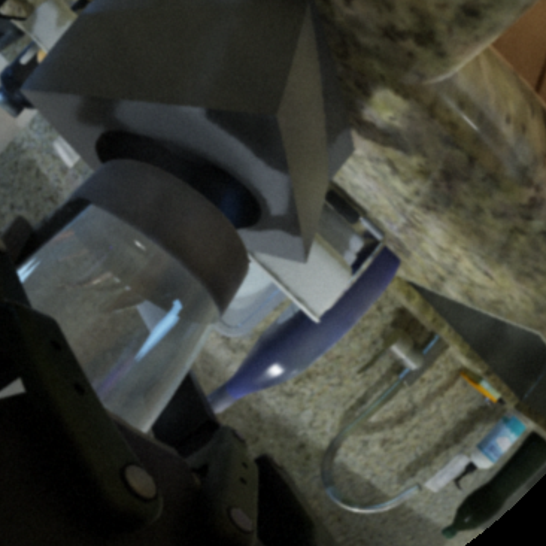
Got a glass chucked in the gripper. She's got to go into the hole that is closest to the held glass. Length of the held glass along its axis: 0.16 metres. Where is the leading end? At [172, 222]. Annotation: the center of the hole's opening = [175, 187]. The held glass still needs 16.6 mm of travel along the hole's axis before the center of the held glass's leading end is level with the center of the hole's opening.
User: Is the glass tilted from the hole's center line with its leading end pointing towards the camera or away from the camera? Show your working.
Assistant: If it were straight, the glass would be seen about 75° from end-on
It's seen about 67° from end-on
Its back end leans 75 - 67 = 8° towards the camera, so its leading end points away from the camera
Answer: away
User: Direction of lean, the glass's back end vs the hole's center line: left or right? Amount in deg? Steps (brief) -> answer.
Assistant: Leading end at [172, 222]
50 mm back along its center line: [93, 317]
If it were straight, that would be at [116, 332]
The difference has a component of 27.4 px left
At about 2.69 px/mm, that's 27.4 / 2.69 = 10.2 mm
Its back end leans asin(10.2 / 50) = 12° that way, so its leading end points right
Answer: left, 12 deg
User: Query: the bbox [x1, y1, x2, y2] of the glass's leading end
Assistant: [104, 156, 250, 276]
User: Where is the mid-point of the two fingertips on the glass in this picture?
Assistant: [91, 307]
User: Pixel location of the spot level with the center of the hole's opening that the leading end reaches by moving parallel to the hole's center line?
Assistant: [188, 188]
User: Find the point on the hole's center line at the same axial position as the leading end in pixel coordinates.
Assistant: [159, 220]
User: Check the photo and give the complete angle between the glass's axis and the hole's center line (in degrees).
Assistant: 15 deg
